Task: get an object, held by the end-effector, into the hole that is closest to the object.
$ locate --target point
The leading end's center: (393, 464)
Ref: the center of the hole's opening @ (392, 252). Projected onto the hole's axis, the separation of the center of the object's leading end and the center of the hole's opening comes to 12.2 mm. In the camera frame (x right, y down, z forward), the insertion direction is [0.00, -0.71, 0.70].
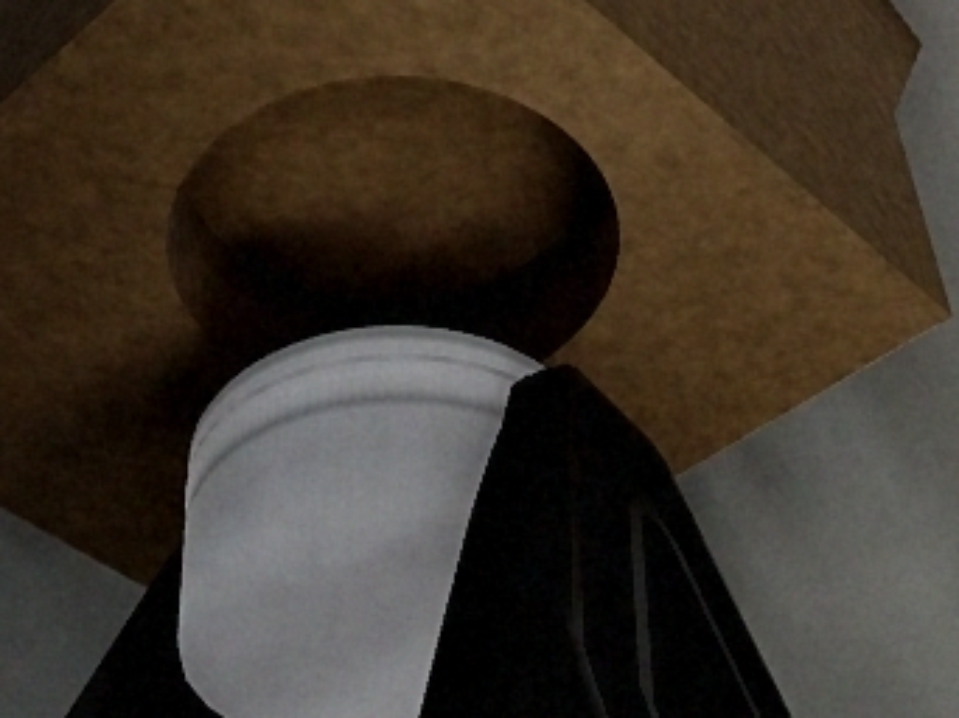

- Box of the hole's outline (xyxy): [166, 75, 618, 402]
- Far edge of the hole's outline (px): (395, 402)
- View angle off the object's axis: 50.2°
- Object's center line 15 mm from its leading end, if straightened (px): (396, 620)

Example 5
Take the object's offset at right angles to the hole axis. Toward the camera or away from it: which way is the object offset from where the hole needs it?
Away
